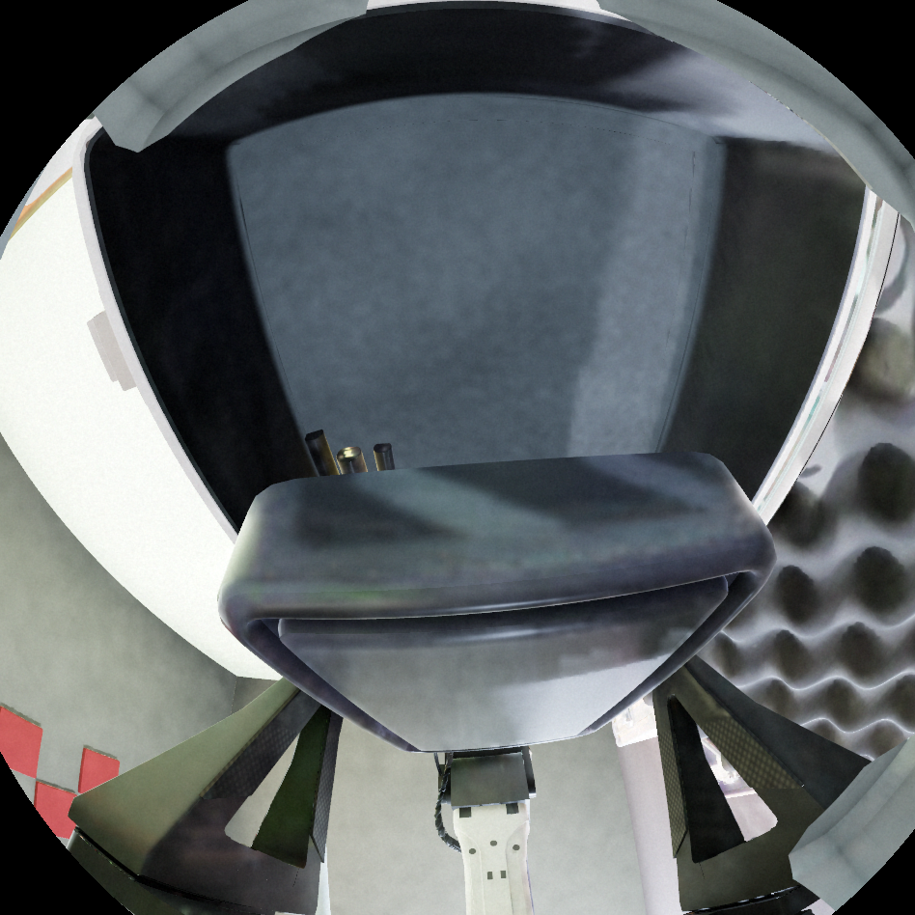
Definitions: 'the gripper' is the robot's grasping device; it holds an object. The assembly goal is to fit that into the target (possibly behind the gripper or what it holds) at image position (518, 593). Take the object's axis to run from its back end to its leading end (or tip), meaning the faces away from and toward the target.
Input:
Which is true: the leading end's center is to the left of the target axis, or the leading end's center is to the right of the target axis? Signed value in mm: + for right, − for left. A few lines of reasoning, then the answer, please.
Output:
Leading end at (496, 655), target at (518, 593)
Gap along the axis ≈ 15.9 mm
Pushed straight in, it lands at (491, 608)
Its miss has a component of 28.9 px left
Scale that way ≈ 3.3 px/mm
Offset = 28.9 / 3.3 = 8.8 mm
Answer: -8.8
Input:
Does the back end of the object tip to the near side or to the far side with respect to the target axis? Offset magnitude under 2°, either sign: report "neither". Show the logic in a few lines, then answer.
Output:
Leading end at (496, 655)
20 mm back along its center line: (504, 721)
If it were straight, that would be at (505, 721)
The difference has a component of 0.1 px to the near side
At about 0.61 px/mm, that's 0.1 / 0.61 = 0.2 mm
Its back end leans asin(0.2 / 20) = 1° that way, so its leading end points to the far side
Answer: neither
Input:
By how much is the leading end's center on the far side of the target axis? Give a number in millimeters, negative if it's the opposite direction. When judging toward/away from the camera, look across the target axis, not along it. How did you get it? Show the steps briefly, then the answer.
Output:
Leading end at (496, 655), target at (518, 593)
Gap along the axis ≈ 15.9 mm
Pushed straight in, it lands at (491, 608)
Its miss has a component of 11.2 px to the far side
Scale that way ≈ 1.52 px/mm
Offset = 11.2 / 1.52 = 7.4 mm
Answer: 7.4
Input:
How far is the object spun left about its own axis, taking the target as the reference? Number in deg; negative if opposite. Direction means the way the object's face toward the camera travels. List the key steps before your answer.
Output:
Across its leading end, its midline runs from (349, 661) to (637, 634)
Matched to the target, that would run from (350, 662) to (637, 634)
So it's rolled about 1° right
Answer: -1
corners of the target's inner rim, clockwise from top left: (83, 146), (871, 153), (618, 677), (390, 704)
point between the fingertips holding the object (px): (500, 666)
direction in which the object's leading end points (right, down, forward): [-0.09, -0.70, 0.71]
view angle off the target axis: 61°
